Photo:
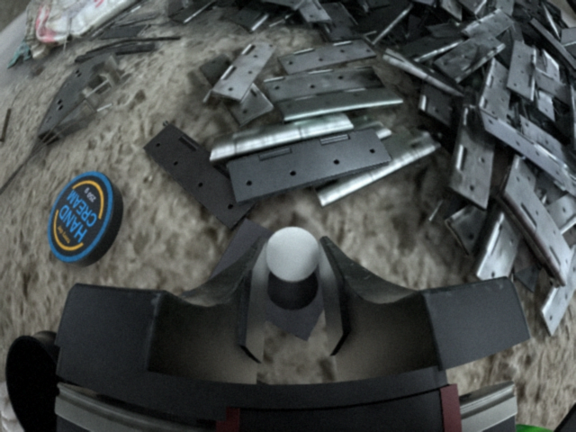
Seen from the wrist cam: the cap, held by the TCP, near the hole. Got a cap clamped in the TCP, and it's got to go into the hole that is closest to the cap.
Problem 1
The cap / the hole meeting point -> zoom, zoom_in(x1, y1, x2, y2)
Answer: zoom_in(200, 170, 370, 340)
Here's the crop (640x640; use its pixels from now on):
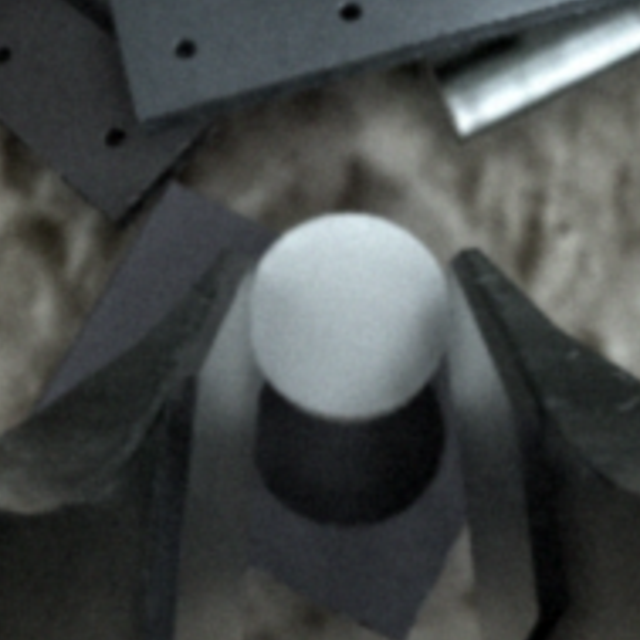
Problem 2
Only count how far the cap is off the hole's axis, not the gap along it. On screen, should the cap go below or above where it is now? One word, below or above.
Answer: below
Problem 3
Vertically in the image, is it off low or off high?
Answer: High
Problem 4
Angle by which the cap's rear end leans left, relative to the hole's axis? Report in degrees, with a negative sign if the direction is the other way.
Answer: 0.6
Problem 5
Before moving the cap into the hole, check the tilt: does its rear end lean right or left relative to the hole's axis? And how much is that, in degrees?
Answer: left, 0.6°
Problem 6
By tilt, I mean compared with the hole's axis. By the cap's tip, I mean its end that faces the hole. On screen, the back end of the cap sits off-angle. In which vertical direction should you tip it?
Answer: Up
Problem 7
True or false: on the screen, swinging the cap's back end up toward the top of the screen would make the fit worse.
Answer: False
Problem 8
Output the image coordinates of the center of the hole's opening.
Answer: (346, 425)
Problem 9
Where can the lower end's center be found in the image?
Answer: (348, 327)
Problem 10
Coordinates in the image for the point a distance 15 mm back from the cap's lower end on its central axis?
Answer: (347, 312)
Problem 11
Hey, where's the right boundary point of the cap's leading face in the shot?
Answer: (444, 326)
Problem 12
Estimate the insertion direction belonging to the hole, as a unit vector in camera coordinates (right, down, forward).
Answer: [0.02, 0.38, 0.93]
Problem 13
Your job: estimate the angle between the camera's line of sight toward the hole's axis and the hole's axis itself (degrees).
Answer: 7.4°
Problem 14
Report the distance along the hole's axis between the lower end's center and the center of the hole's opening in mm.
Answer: Unclear when looking along the axis: probably 0 to 13 mm. A look from the side would settle it.
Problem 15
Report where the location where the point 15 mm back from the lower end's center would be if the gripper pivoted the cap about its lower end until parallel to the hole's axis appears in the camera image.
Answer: (348, 304)
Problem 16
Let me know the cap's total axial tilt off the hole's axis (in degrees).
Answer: 4.9°
